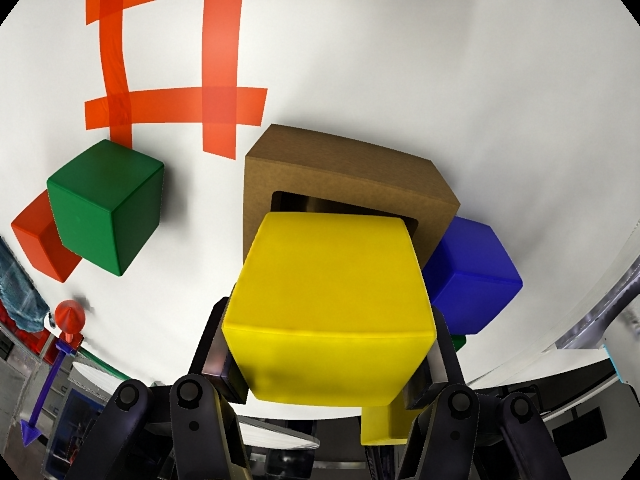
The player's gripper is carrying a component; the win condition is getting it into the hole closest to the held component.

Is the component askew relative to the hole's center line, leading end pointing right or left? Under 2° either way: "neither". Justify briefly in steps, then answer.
Leading end at (332, 264)
50 mm back along its center line: (330, 383)
If it were straight, that would be at (326, 386)
The difference has a component of 3.5 px right
At about 3.52 px/mm, that's 3.5 / 3.52 = 1.0 mm
Its rear end leans asin(1.0 / 50) = 1° that way, so its leading end points left
So: neither

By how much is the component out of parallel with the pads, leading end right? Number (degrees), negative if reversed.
0

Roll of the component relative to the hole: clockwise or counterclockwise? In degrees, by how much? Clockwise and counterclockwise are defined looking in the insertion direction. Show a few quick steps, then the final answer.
Across its leading end, its midline runs from (271, 261) to (392, 267)
Matched to the hole, that would run from (270, 253) to (389, 274)
So it's rolled about 10° counterclockwise
So: 10° counterclockwise

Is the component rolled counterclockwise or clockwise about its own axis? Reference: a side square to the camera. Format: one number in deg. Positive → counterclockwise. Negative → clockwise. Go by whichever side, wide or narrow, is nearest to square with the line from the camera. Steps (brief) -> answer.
Across its leading end, its midline runs from (271, 261) to (392, 267)
Square to the camera, that would run from (271, 263) to (392, 264)
So it's rolled about 3° clockwise
So: -3

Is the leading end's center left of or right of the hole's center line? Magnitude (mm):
0.4 mm left

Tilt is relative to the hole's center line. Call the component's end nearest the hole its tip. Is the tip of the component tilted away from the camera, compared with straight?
Yes

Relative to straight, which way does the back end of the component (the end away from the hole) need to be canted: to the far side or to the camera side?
Far side

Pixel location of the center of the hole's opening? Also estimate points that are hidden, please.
(333, 259)

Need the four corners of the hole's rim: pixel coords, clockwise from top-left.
(272, 188), (421, 220), (374, 306), (264, 287)

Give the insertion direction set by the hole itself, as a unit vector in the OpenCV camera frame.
[0.06, -0.64, 0.76]

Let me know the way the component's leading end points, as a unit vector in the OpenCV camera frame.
[0.04, -0.60, 0.80]

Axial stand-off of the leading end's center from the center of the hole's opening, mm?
2.7 mm

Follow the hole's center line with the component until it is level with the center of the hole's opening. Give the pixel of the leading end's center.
(332, 260)
